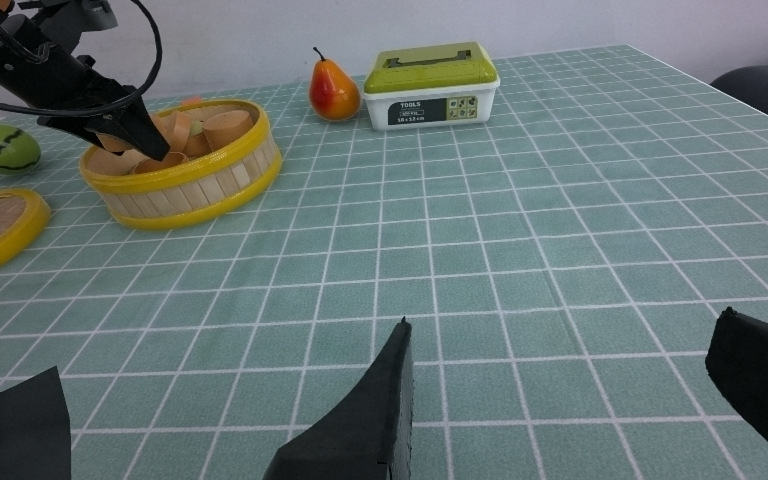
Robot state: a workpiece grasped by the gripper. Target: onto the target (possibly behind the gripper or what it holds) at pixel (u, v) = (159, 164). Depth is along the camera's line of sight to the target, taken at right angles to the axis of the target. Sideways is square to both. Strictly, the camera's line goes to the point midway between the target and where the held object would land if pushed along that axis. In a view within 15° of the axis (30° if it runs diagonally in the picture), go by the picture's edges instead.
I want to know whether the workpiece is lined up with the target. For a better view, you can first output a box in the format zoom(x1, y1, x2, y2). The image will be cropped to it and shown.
zoom(60, 70, 190, 200)
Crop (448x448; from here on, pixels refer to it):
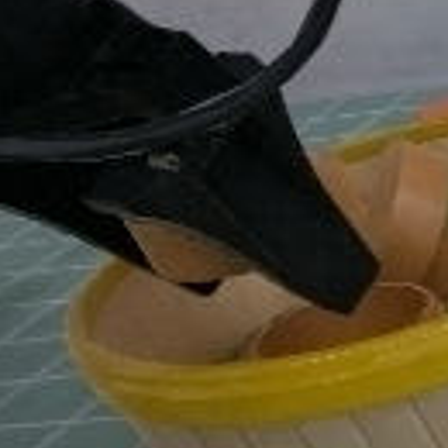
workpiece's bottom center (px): [264, 238]
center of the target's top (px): [343, 324]
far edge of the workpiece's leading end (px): [250, 214]
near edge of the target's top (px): [361, 353]
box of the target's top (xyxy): [251, 283, 430, 369]
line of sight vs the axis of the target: 70°
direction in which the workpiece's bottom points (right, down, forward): [0.11, 0.77, 0.63]
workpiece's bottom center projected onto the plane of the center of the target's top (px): [323, 334]
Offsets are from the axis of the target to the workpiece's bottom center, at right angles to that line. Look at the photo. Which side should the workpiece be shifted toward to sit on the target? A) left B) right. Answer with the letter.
B
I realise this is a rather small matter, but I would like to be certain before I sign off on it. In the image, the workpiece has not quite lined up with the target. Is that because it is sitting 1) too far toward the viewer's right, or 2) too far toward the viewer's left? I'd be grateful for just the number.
2
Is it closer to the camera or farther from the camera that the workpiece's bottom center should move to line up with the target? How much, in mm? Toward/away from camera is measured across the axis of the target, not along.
Hard to tell from this view: somewhere between 1.0 mm closer and 12.0 mm farther. A closer look or another angle would help.
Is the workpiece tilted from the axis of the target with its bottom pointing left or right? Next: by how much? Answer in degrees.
left, 1°
